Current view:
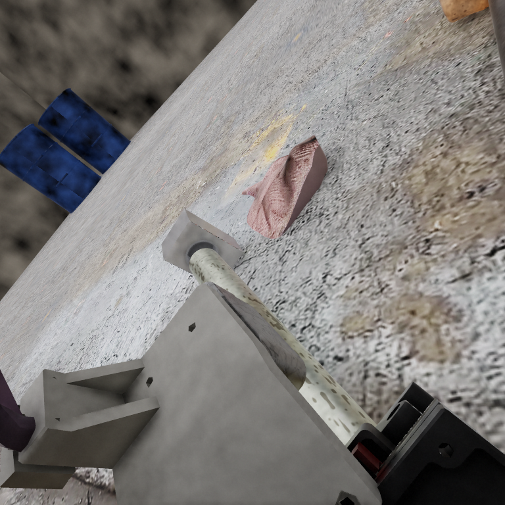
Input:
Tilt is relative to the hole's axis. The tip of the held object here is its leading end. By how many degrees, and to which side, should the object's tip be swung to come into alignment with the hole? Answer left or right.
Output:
7 degrees, right

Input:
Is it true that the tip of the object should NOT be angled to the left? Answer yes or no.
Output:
yes

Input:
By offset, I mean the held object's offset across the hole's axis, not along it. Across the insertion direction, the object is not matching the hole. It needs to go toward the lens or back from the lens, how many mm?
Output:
Back from the lens, 3.3 mm.

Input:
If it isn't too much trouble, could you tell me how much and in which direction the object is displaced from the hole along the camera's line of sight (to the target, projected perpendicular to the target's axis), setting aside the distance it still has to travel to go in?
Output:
3.3 mm toward the camera
